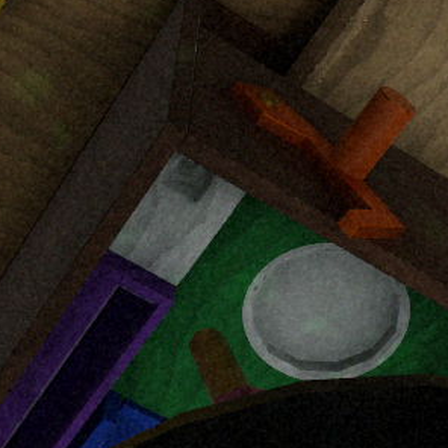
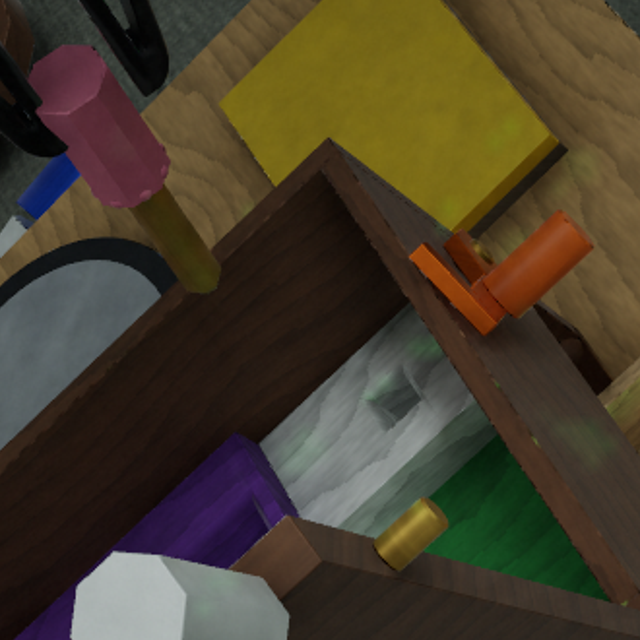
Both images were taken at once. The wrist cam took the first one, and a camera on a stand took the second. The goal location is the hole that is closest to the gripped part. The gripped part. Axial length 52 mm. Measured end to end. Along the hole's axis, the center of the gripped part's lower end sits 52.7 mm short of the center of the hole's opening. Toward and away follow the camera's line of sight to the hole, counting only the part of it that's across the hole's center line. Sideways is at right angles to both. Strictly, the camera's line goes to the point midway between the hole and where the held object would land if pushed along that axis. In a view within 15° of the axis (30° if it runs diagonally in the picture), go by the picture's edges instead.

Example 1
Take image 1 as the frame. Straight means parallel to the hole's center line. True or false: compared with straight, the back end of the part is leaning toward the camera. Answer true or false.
true

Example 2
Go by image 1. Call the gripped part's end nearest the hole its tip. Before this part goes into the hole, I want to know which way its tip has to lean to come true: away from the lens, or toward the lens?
Toward the lens

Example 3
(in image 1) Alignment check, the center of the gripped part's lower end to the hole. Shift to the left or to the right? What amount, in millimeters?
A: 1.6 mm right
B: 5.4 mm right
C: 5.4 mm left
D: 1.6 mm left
C

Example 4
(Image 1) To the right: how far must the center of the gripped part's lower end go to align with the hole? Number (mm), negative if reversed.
-5.4

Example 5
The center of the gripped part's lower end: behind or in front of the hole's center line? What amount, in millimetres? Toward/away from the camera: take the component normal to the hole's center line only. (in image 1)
behind, 2.3 mm
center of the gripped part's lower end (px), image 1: [203, 337]
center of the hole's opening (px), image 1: [187, 179]
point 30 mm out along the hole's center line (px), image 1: [180, 253]
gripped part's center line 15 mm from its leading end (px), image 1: [222, 376]
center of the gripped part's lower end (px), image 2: [208, 284]
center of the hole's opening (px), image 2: [392, 397]
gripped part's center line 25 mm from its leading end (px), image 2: [143, 191]
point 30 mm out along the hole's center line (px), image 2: [282, 323]
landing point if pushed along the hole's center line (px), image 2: [409, 419]
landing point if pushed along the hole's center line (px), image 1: [212, 191]
